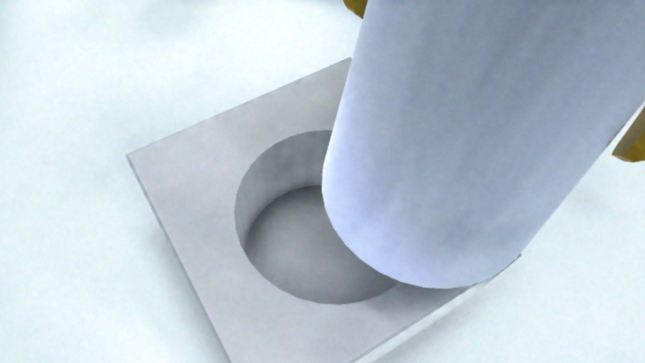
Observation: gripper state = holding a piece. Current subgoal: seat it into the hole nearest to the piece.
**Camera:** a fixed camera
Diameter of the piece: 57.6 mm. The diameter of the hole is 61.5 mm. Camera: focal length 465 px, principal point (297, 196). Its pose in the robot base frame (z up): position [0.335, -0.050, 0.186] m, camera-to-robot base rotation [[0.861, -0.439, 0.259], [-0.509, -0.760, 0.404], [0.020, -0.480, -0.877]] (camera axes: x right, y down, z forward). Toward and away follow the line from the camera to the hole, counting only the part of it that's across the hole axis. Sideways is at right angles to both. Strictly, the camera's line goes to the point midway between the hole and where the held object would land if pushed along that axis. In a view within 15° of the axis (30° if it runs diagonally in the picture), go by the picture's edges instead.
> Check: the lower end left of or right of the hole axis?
right
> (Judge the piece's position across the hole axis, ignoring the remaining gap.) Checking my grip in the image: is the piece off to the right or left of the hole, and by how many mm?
Right, 24.0 mm
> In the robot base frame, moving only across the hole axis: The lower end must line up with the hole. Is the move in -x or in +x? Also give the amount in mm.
-x, 19.2 mm
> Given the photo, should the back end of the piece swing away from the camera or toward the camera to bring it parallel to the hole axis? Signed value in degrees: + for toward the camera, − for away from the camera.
1.5
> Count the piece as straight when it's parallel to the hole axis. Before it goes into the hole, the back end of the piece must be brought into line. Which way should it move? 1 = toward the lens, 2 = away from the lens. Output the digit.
1
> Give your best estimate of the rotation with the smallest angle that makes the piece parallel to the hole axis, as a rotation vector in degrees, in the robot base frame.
[1, -1, 0]
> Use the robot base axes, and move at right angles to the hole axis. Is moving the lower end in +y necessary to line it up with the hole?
yes
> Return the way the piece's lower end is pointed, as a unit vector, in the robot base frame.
[-0.02, -0.02, -1.00]
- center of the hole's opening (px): (331, 208)
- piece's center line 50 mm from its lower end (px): (495, 48)
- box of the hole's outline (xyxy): [234, 130, 428, 303]
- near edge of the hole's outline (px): (296, 297)
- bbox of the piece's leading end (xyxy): [321, 108, 531, 288]
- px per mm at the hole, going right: 3.1
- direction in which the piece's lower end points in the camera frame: [-0.02, 0.50, 0.86]
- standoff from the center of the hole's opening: 19.6 mm
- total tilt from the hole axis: 1.6°
